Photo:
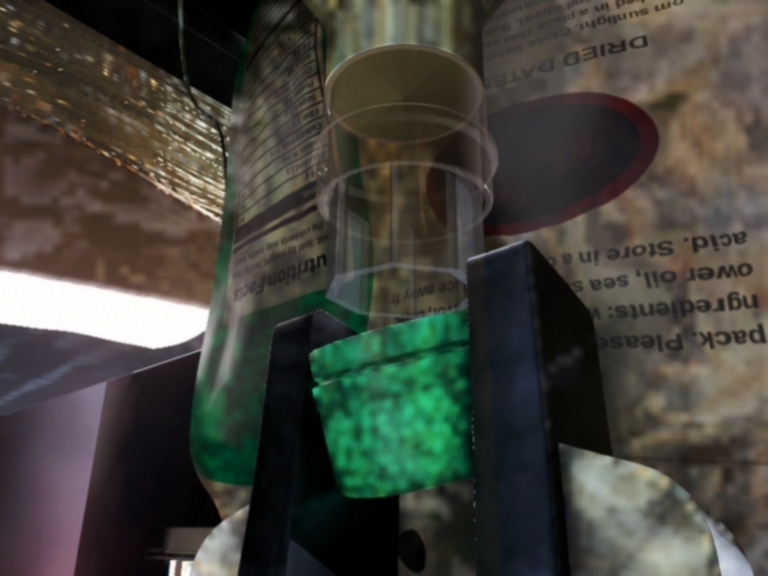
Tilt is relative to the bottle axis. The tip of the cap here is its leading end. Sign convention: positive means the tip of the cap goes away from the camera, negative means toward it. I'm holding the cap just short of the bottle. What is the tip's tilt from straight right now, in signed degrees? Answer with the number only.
-12
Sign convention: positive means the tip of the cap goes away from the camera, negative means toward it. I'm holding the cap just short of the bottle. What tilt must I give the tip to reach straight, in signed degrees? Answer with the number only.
12
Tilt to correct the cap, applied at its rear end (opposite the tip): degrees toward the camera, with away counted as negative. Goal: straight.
12°
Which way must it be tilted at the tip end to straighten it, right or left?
right
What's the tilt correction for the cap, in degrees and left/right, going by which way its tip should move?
14° right
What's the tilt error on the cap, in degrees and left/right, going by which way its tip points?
14° left
